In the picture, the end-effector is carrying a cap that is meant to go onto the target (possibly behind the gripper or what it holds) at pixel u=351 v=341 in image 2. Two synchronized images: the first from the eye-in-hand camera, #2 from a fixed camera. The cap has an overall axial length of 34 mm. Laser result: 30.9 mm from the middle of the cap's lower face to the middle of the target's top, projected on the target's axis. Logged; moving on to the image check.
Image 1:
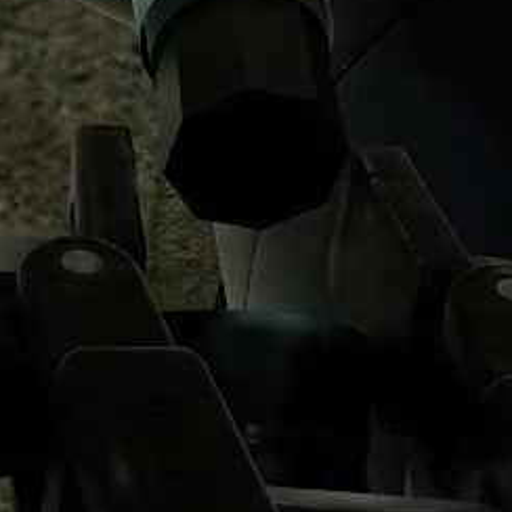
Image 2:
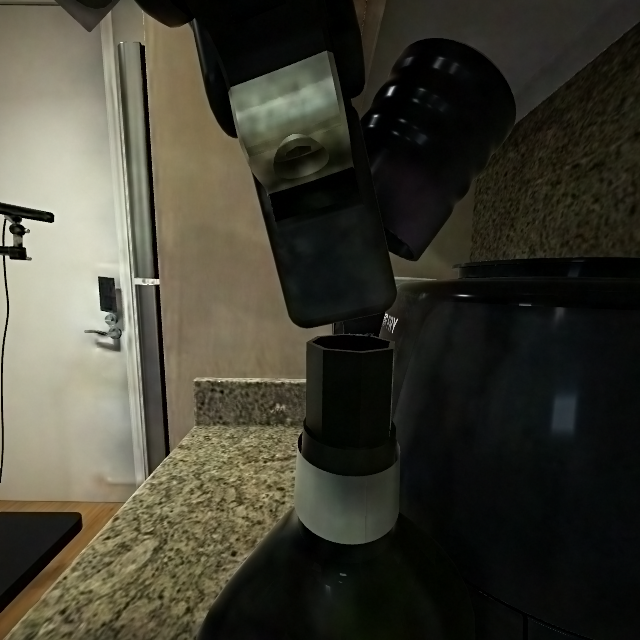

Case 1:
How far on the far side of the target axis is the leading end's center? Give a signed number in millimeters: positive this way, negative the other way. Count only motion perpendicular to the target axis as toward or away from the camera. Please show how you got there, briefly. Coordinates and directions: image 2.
Image 2: leading end at (366, 228), target at (351, 341)
Image 1: leading end at (238, 336), target at (254, 162)
Let g be the gap along the axis, d the offset away from image 2's camera, and s the offset to the right in image 2
s ≈ 3.0 mm
In image 2 it looks 29.3 mm out along the axis: 0.98 g + 0.2 d = 29.3
In image 1 it looks -5.3 mm across the axis (right is positive): 0.96 d - 0.27 s = -5.3
Solving: g = 30.9 mm, d = -4.7 mm
Final answer: -4.7

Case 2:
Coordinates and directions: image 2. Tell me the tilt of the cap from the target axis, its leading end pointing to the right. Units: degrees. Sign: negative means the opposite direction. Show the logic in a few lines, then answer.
Leading end at (366, 228)
30 mm back along its center line: (439, 116)
If it were straight, that would be at (370, 100)
The difference has a component of 70.2 px to the right
At about 4.31 px/mm, that's 70.2 / 4.31 = 16.3 mm
Its tail end leans asin(16.3 / 30) = 33° that way, so its leading end points to the left
Final answer: -33
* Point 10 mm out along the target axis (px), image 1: (262, 209)
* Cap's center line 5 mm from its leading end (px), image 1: (237, 376)
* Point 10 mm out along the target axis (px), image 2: (352, 307)
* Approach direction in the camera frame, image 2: [-0.01, 0.99, 0.13]
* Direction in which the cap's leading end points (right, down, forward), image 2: [-0.55, 0.82, 0.20]
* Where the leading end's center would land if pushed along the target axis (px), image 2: (362, 345)
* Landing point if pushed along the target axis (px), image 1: (218, 177)
